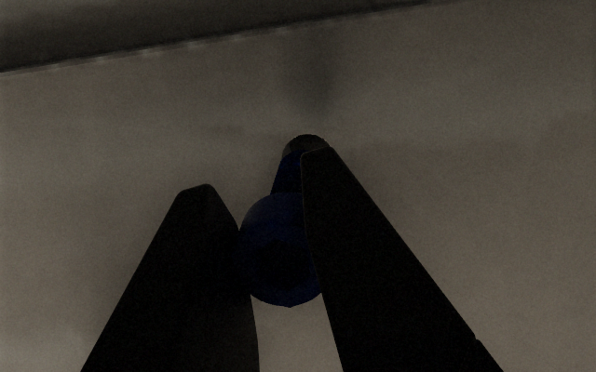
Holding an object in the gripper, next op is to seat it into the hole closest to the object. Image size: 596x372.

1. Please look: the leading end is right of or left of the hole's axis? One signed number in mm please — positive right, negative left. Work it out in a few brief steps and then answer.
Leading end at [303, 171], hole at [308, 159]
Gap along the axis ≈ 9.0 mm
Pushed straight in, it lands at [306, 158]
Its miss has a component of 1.2 px left
Scale that way ≈ 5.75 px/mm
Offset = 1.2 / 5.75 = 0.2 mm
So: -0.2
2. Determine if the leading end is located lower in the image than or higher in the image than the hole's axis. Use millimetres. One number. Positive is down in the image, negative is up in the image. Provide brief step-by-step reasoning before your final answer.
Leading end at [303, 171], hole at [308, 159]
Gap along the axis ≈ 9.0 mm
Pushed straight in, it lands at [306, 158]
Its miss has a component of 1.0 px up in the image
Scale that way ≈ 5.61 px/mm
Offset = 1.0 / 5.61 = 0.2 mm
So: -0.2
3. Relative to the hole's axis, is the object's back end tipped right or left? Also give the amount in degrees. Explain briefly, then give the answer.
Leading end at [303, 171]
20 mm back along its center line: [289, 232]
If it were straight, that would be at [293, 208]
The difference has a component of 4.2 px left
At about 7.53 px/mm, that's 4.2 / 7.53 = 0.6 mm
Its back end leans asin(0.6 / 20) = 2° that way, so its leading end points right
So: 2° left
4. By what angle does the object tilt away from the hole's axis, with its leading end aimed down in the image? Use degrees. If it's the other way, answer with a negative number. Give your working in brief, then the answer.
Leading end at [303, 171]
20 mm back along its center line: [289, 232]
If it were straight, that would be at [293, 208]
The difference has a component of 24.8 px down in the image
At about 7.17 px/mm, that's 24.8 / 7.17 = 3.5 mm
Its back end leans asin(3.5 / 20) = 10° that way, so its leading end points up in the image
So: -10
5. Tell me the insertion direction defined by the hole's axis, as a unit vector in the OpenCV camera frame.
[0.07, -0.26, 0.96]
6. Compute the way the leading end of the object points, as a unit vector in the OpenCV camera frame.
[0.10, -0.43, 0.90]
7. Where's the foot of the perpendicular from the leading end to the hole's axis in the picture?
[304, 172]
